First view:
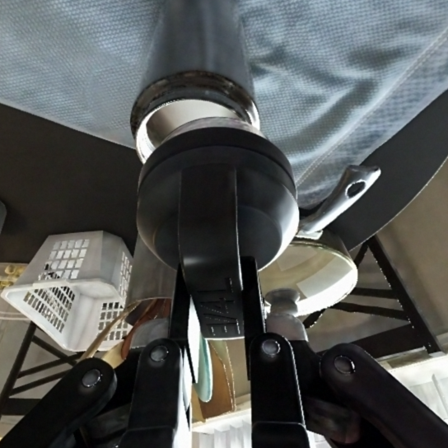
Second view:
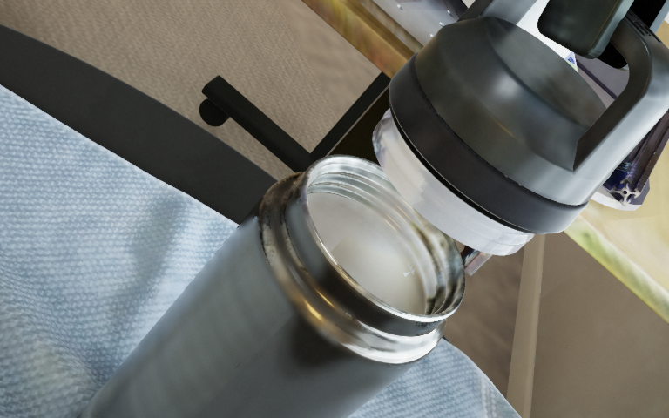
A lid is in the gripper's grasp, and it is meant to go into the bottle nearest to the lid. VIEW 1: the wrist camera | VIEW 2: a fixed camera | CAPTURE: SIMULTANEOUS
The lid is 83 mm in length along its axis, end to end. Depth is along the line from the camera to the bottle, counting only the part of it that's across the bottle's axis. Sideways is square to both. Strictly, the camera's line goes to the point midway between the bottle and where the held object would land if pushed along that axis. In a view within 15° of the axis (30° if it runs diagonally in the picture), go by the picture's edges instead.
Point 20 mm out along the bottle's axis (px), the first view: (193, 170)
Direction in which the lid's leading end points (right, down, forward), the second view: [-0.54, 0.67, 0.52]
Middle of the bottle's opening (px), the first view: (194, 147)
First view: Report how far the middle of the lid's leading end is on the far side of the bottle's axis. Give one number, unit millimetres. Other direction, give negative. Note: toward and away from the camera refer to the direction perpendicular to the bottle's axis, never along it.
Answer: -6.3
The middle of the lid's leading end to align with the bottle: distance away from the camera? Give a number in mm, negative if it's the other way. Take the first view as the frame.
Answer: 6.3
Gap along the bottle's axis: 24.3 mm
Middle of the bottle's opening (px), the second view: (388, 231)
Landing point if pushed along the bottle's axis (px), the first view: (215, 140)
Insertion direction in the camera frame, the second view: [-0.57, 0.60, 0.56]
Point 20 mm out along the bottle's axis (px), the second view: (423, 198)
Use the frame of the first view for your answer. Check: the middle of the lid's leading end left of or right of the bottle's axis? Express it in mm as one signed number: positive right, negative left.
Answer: 12.8
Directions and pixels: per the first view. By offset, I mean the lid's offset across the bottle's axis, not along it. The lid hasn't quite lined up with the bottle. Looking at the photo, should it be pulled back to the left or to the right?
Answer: It should be pulled back to the left.
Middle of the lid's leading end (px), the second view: (450, 183)
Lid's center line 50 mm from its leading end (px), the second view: (543, 79)
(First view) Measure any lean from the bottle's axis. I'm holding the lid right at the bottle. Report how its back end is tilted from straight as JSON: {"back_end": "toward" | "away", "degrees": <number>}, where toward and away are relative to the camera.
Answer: {"back_end": "toward", "degrees": 5}
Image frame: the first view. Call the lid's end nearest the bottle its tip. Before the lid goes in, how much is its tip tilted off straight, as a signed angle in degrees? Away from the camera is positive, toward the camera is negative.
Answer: +5°
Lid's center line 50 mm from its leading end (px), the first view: (217, 240)
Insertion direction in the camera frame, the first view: [-0.01, -0.67, 0.75]
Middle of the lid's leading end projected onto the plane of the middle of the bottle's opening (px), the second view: (408, 223)
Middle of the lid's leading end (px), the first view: (216, 168)
